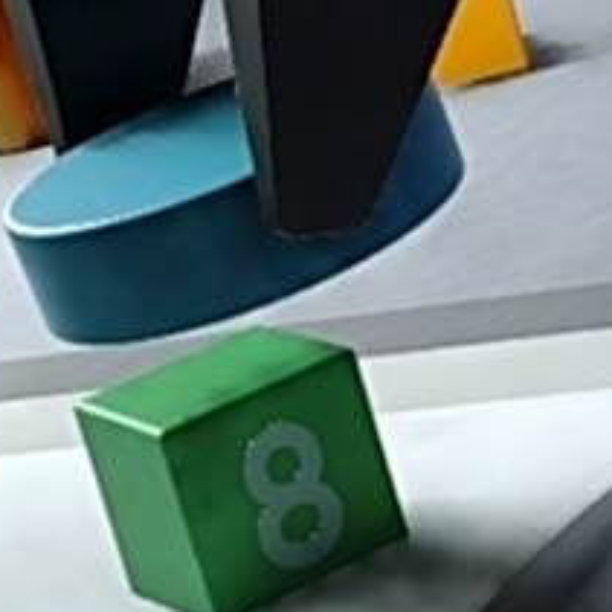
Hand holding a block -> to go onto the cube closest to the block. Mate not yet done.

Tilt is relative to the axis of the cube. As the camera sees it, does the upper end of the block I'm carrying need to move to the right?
Yes
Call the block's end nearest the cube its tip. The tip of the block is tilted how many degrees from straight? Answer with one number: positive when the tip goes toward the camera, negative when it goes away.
-2°
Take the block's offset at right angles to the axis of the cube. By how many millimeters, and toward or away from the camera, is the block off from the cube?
13.4 mm toward the camera.
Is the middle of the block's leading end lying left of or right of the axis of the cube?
right
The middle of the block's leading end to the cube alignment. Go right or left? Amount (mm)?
left, 9.7 mm
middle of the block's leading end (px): (257, 245)
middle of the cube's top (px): (210, 374)
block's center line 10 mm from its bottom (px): (226, 167)
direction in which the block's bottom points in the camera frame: [0.34, 0.92, 0.21]
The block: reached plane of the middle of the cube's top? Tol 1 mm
no
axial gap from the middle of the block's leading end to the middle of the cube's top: 16.6 mm
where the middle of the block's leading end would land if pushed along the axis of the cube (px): (298, 379)
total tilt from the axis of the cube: 5°
